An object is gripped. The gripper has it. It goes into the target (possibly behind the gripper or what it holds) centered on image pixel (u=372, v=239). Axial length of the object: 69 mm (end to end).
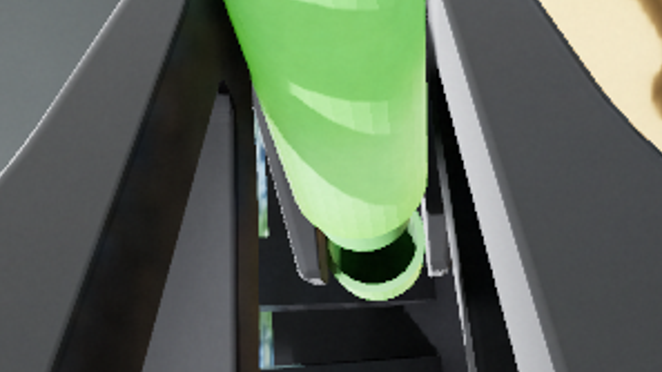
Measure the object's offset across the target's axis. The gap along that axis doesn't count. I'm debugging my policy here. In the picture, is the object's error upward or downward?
Upward
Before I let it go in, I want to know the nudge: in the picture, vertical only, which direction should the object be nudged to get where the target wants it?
Down
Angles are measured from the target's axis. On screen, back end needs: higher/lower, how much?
Lower, 14°
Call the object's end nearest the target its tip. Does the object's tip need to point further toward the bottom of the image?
No
